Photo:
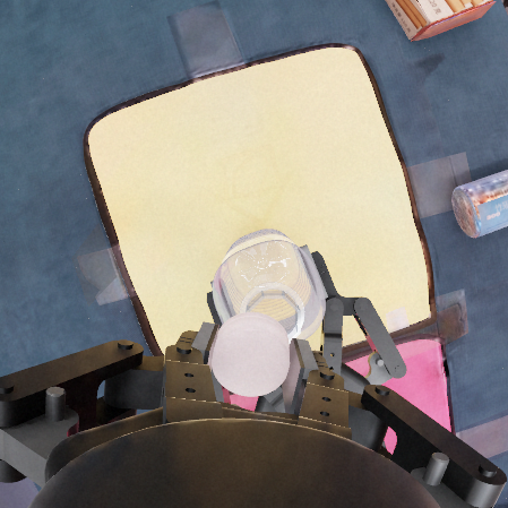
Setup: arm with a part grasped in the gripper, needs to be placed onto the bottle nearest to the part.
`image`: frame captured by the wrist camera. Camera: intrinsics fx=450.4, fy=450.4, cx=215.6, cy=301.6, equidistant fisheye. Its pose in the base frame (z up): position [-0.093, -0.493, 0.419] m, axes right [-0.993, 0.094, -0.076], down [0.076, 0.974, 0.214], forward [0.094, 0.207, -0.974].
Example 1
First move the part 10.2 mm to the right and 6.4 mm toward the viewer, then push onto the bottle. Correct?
No. Tilt the part's tail end 4 degrees to the right and 10 degrees toward the viewer, pivoting on its leading end. Then make that move, and slide it straight on.
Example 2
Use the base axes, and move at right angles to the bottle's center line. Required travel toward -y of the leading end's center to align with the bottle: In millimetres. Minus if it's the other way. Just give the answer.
6.6
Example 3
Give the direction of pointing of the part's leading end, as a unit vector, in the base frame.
[-0.06, -0.17, -0.98]
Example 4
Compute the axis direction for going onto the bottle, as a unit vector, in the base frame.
[0.00, 0.00, -1.00]
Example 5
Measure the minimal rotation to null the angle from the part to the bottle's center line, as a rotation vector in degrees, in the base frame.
[10, -3, 0]
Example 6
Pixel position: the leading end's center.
(252, 345)
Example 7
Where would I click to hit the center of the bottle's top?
(273, 322)
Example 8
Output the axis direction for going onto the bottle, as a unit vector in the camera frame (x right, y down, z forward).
[0.08, -0.21, 0.97]
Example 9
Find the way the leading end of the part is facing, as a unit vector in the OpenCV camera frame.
[0.12, -0.38, 0.92]
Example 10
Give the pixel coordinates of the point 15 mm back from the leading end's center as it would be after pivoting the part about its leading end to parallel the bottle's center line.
(252, 357)
